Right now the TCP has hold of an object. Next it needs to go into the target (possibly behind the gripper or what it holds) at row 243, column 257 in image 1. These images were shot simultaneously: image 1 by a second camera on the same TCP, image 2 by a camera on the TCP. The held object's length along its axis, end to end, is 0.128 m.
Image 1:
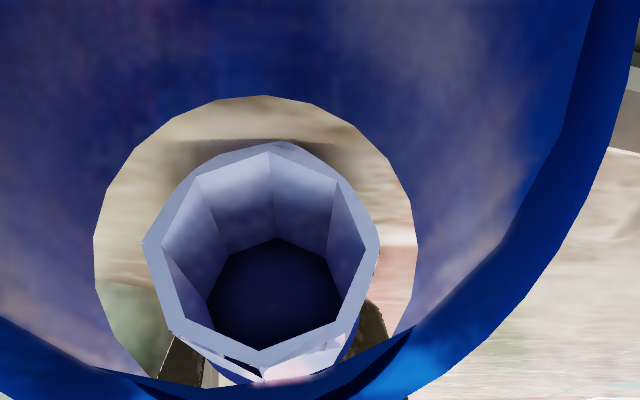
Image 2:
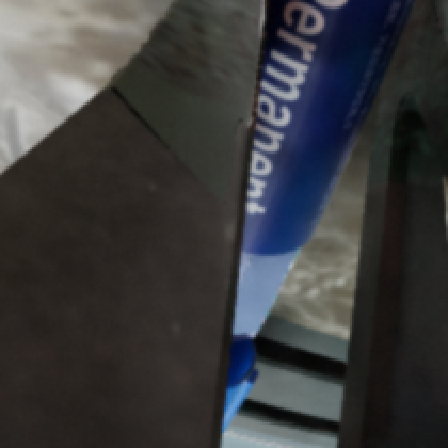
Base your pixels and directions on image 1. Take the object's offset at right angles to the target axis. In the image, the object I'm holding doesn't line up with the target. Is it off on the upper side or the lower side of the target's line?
upper
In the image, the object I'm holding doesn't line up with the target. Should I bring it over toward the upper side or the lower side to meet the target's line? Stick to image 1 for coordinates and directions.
lower
